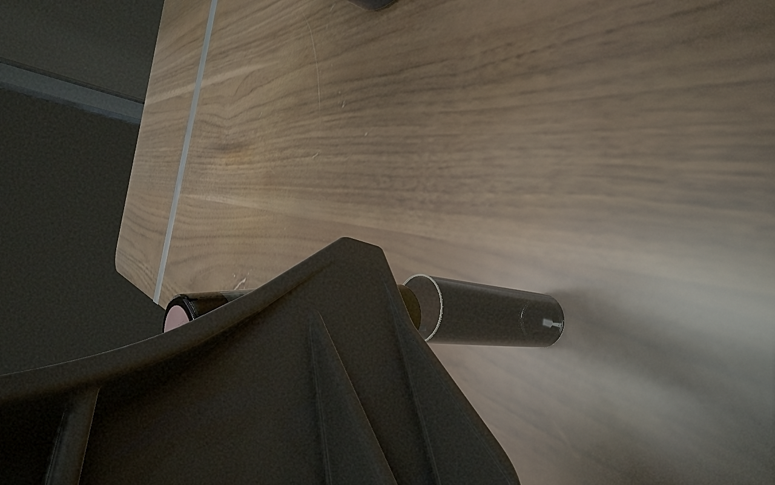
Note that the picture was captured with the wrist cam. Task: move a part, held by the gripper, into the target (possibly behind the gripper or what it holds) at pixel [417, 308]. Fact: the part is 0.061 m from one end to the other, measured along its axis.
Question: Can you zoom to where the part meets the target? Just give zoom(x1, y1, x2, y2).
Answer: zoom(340, 240, 480, 380)
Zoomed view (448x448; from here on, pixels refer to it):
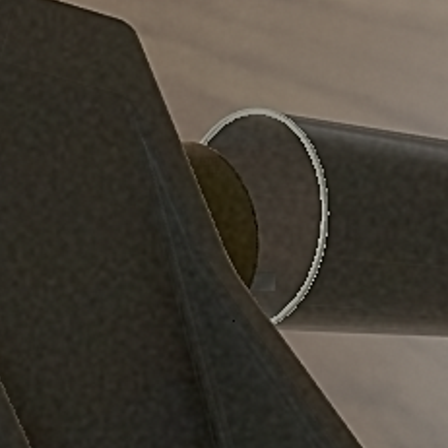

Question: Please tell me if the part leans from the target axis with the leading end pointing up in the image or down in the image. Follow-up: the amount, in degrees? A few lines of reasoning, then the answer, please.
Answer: Leading end at [194, 234]
10 mm back along its center line: [105, 245]
If it were straight, that would be at [100, 226]
The difference has a component of 19.1 px down in the image
At about 12.48 px/mm, that's 19.1 / 12.48 = 1.5 mm
Its back end leans asin(1.5 / 10) = 9° that way, so its leading end points up in the image
Final answer: 9 degrees up

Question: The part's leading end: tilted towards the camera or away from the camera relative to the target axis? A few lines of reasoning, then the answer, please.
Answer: Leading end at [194, 234]
10 mm back along its center line: [105, 245]
If it were straight, that would be at [100, 226]
The difference has a component of 5.6 px towards the camera
At about 7.52 px/mm, that's 5.6 / 7.52 = 0.7 mm
Its back end leans asin(0.7 / 10) = 4° that way, so its leading end points away from the camera
Final answer: away

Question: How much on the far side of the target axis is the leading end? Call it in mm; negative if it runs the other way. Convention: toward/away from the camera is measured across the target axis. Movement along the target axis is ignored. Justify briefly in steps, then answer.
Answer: Leading end at [194, 234], target at [246, 218]
Gap along the axis ≈ 3.8 mm
Pushed straight in, it lands at [227, 237]
Its miss has a component of 17.3 px away from the camera
Scale that way ≈ 7.81 px/mm
Offset = 17.3 / 7.81 = 2.2 mm
Final answer: 2.2

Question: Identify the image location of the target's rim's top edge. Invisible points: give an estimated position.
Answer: [255, 113]

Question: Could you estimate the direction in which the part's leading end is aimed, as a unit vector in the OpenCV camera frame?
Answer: [0.73, 0.00, 0.68]

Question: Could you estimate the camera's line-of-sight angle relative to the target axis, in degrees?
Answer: 48

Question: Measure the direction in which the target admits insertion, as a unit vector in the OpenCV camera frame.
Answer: [0.77, 0.15, 0.62]

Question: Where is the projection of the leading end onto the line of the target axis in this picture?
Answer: [212, 215]
